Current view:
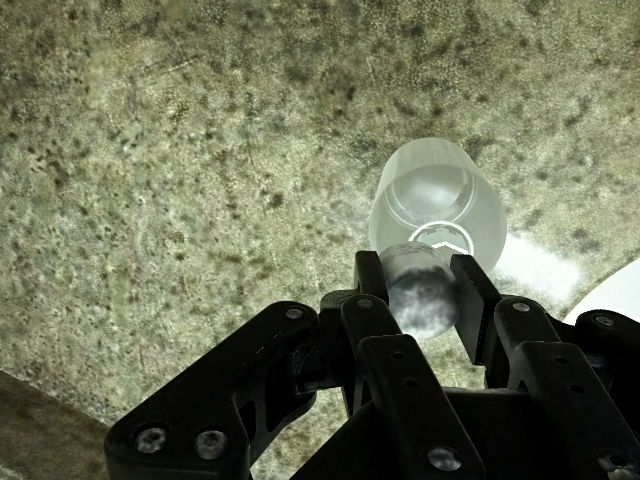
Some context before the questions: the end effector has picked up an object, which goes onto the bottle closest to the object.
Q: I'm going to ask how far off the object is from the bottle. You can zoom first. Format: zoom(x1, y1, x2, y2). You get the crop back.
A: zoom(280, 150, 530, 400)
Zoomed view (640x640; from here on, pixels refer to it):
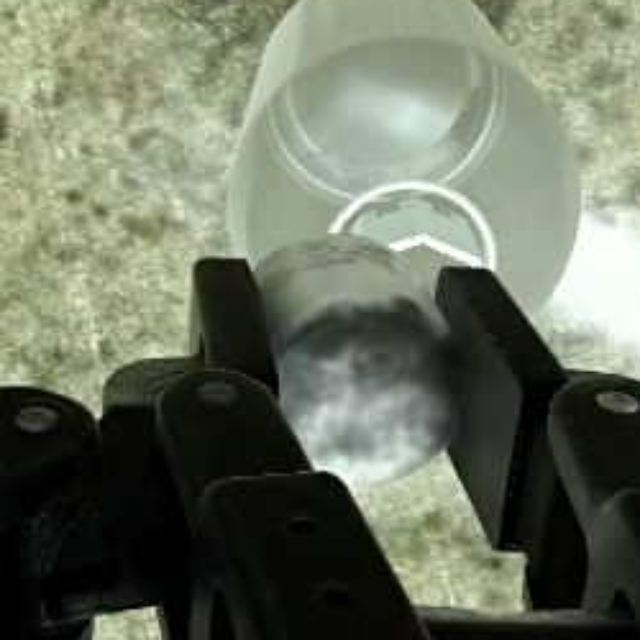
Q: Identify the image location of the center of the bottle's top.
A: [416, 309]
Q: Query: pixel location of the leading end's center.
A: [330, 327]
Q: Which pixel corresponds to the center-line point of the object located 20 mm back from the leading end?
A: [355, 394]
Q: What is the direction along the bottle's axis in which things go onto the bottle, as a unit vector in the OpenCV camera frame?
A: [0.18, -0.30, 0.94]
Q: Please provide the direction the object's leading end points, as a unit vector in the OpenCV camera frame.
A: [0.01, -0.35, 0.94]
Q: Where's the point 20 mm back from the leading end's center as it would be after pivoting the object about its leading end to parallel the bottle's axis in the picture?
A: [329, 386]
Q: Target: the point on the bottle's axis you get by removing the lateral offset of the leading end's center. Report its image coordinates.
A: [420, 335]
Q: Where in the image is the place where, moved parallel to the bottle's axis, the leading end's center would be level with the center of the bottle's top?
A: [331, 301]
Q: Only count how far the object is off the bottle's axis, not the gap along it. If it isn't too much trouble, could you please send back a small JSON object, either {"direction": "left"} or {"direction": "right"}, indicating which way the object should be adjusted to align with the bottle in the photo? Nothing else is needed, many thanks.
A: {"direction": "right"}
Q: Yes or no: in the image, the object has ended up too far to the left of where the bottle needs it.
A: Yes
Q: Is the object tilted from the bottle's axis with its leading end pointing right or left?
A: left
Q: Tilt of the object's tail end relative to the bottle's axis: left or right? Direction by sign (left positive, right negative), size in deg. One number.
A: -9
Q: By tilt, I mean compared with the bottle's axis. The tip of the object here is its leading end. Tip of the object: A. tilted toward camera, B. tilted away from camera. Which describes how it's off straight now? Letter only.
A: A
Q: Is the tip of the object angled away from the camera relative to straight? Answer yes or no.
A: no
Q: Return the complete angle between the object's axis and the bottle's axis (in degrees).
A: 10°
